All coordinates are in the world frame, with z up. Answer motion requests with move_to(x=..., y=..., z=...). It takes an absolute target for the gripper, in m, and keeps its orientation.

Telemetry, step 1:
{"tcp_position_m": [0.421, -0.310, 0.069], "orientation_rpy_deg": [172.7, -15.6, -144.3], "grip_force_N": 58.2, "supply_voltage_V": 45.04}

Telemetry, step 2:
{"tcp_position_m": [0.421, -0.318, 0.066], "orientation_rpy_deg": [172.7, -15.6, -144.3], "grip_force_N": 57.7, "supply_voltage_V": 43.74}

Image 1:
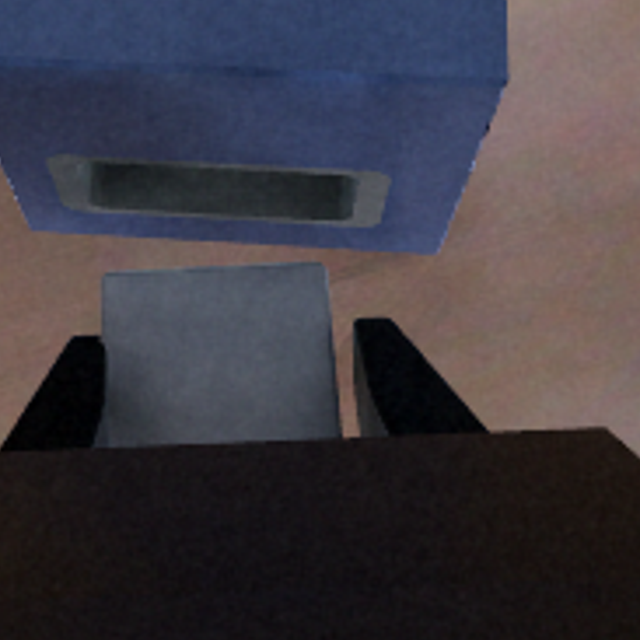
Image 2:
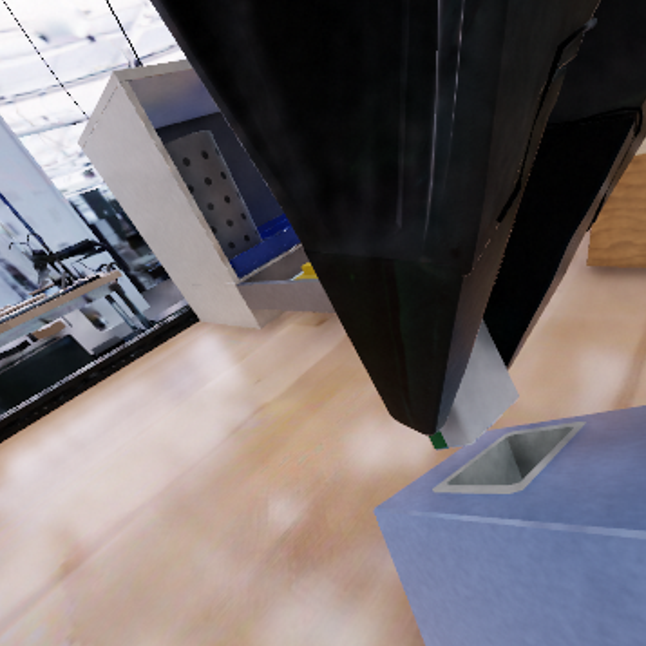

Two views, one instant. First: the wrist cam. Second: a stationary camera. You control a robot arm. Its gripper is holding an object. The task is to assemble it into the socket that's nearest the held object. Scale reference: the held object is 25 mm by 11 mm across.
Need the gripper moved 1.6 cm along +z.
move_to(x=0.421, y=-0.318, z=0.082)

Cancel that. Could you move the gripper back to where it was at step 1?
move_to(x=0.421, y=-0.310, z=0.069)
